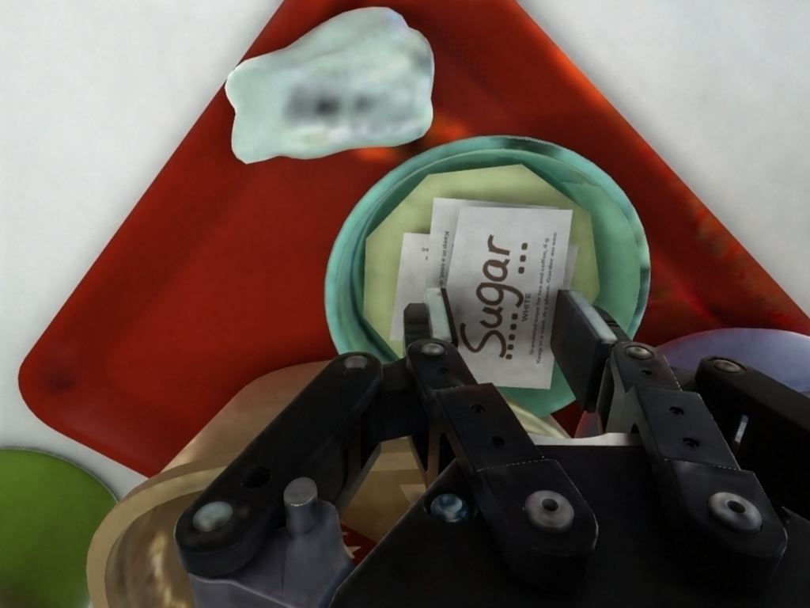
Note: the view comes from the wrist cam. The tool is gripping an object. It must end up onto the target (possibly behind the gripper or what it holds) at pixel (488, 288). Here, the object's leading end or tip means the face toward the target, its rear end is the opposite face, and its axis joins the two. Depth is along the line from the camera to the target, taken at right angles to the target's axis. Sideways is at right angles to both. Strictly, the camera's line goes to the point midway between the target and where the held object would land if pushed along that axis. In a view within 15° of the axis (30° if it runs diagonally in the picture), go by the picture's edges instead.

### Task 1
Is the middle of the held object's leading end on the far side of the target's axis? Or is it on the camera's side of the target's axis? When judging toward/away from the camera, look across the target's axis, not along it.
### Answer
far side

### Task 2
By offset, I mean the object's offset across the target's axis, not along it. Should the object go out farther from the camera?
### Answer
No
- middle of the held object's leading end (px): (501, 305)
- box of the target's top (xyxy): [437, 220, 545, 348]
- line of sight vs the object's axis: 30°
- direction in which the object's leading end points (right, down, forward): [-0.02, -0.46, 0.89]
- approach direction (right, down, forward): [-0.02, -0.45, 0.89]
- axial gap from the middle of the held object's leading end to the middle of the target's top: 11.4 mm
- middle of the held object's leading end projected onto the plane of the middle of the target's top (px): (495, 290)
